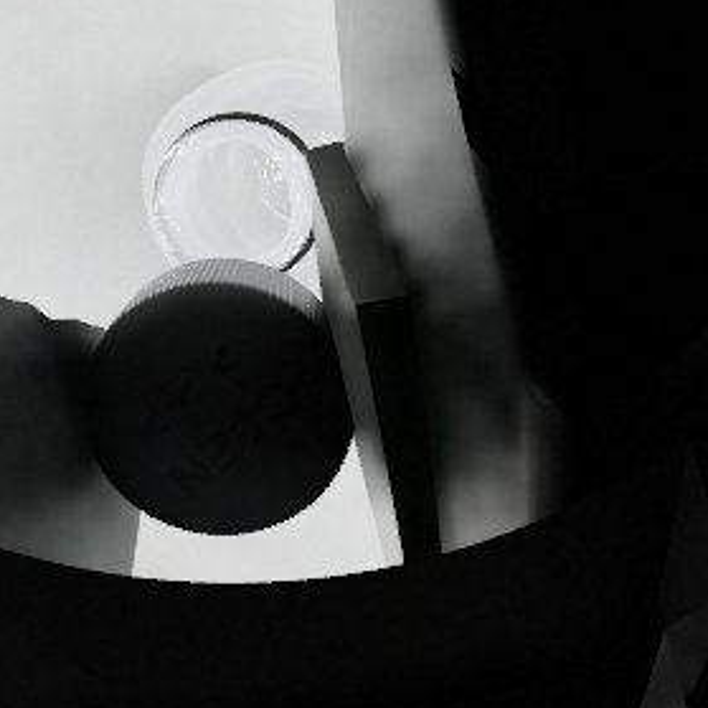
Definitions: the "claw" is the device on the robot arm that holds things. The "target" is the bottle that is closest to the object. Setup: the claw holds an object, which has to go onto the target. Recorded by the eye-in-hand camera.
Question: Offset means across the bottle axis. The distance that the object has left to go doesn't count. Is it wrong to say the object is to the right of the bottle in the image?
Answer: No
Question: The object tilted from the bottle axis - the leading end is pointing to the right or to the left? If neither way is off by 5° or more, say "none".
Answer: left
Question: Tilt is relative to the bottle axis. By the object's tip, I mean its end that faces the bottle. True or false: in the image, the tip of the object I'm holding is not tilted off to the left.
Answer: False
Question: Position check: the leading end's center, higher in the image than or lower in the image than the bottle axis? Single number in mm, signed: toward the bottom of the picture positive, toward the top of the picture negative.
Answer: 18
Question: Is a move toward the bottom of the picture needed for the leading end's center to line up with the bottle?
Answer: no
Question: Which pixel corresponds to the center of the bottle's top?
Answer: (222, 206)
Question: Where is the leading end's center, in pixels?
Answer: (225, 377)
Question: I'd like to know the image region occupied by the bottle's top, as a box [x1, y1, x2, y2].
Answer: [148, 128, 300, 283]
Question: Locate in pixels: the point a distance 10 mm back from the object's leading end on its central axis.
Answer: (218, 407)
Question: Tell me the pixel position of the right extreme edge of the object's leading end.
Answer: (349, 378)
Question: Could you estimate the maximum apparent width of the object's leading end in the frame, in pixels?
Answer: 245 px
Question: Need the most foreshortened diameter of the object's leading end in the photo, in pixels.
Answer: 228 px
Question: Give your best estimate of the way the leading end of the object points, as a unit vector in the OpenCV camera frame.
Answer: [0.04, -0.07, 1.00]
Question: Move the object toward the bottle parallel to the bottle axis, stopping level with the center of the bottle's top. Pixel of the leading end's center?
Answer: (262, 321)
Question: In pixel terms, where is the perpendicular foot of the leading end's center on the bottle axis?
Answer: (173, 227)
